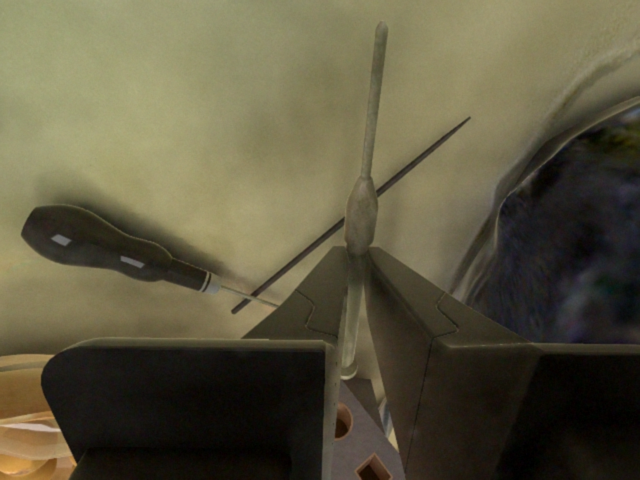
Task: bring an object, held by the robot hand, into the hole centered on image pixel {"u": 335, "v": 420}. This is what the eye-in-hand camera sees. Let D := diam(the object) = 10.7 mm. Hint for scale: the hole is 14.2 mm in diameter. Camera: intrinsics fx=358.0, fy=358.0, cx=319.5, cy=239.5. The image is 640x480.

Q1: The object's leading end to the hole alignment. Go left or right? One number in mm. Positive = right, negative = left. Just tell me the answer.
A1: -1.5
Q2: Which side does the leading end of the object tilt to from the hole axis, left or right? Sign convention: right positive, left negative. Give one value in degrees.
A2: 0
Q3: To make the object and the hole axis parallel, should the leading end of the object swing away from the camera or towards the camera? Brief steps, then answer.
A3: If it were straight, the object would be seen about 20° from end-on
It's seen about 30° from end-on
Its back end leans 30 - 20 = 10° away from the camera, so its leading end points towards the camera
=> Away
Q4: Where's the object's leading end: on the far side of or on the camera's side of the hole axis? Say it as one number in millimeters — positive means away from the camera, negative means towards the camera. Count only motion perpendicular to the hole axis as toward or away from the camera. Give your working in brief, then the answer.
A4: Leading end at (343, 369), hole at (335, 420)
Gap along the axis ≈ 28.4 mm
Pushed straight in, it lands at (341, 391)
Its miss has a component of 29.6 px away from the camera
Scale that way ≈ 2.33 px/mm
Offset = 29.6 / 2.33 = 12.7 mm
=> +12.7
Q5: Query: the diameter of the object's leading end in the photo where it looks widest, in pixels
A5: 25 px
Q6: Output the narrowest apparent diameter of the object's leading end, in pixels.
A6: 23 px
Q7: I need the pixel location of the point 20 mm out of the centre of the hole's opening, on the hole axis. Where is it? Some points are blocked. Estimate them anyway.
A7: (336, 407)
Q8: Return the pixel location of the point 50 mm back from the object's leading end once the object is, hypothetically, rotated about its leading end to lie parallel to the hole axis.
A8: (350, 308)
